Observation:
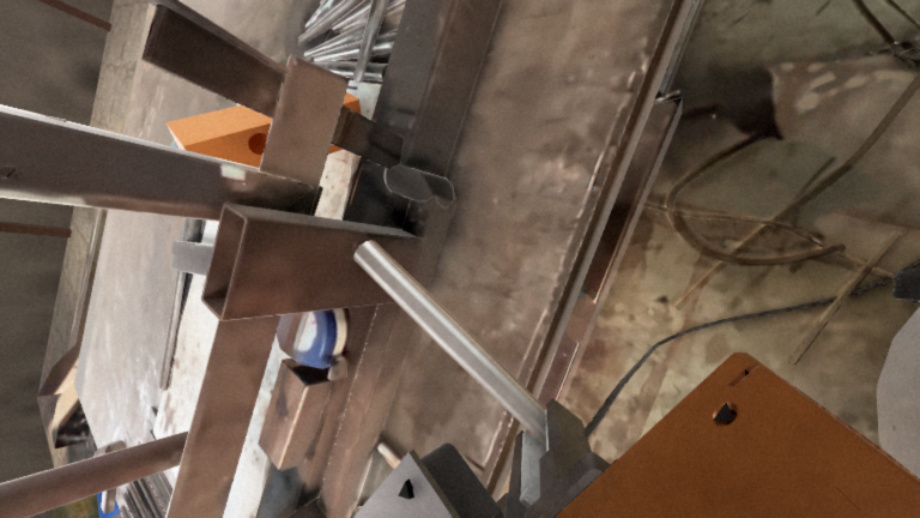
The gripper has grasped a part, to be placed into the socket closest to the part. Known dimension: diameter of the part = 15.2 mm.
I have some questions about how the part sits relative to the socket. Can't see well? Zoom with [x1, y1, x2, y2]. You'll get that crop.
[210, 60, 480, 330]
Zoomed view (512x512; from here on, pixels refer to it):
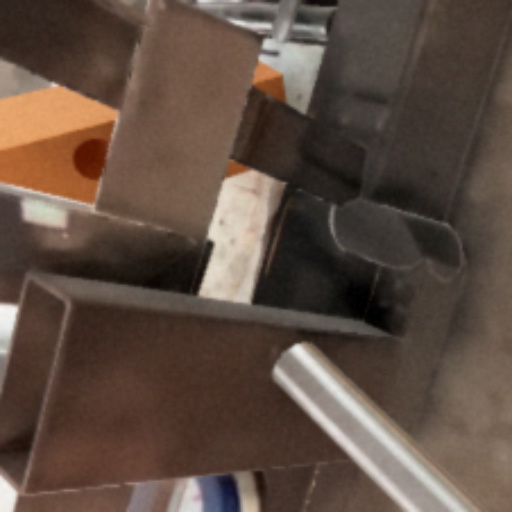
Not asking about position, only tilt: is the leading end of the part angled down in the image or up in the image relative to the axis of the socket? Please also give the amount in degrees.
Up, 11°
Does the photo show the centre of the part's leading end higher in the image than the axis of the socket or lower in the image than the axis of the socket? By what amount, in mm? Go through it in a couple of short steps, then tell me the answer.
Leading end at [292, 360], socket at [96, 159]
Gap along the axis ≈ 140.1 mm
Pushed straight in, it lands at [102, 174]
Its miss has a component of 15.9 px down in the image
Scale that way ≈ 2.5 px/mm
Offset = 15.9 / 2.5 = 6.4 mm
Answer: Lower, 6.4 mm
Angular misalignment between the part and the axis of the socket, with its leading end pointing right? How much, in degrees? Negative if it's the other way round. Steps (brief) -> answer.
Leading end at [292, 360]
50 mm back along its center line: [407, 473]
If it were straight, that would be at [396, 462]
The difference has a component of 13.0 px right
At about 3.6 px/mm, that's 13.0 / 3.6 = 3.6 mm
Its rear end leans asin(3.6 / 50) = 4° that way, so its leading end points left
Answer: -4
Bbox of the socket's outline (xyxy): [73, 138, 118, 180]
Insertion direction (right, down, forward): [-0.67, -0.54, 0.51]
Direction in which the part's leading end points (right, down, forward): [-0.71, -0.62, 0.33]
